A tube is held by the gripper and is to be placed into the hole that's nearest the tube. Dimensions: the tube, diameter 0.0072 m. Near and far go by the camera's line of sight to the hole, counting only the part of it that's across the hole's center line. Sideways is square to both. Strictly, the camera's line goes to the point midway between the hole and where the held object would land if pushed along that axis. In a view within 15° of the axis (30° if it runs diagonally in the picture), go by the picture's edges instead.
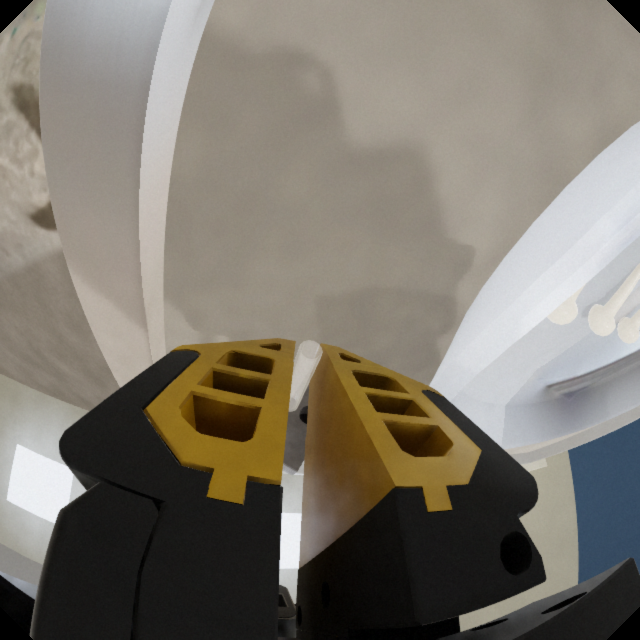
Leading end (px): (289,403)
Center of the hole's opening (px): (308,415)
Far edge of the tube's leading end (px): (293,395)
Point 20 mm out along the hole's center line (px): (318,400)
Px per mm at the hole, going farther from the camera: 2.2
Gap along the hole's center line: 12 mm
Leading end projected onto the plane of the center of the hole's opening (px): (286,411)
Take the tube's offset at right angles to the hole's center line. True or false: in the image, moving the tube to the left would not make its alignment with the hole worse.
False
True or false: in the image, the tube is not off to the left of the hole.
False
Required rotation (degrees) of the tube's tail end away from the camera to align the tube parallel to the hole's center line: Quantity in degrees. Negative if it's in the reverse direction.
-3
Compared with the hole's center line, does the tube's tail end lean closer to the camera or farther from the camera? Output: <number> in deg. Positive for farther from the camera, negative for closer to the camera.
3
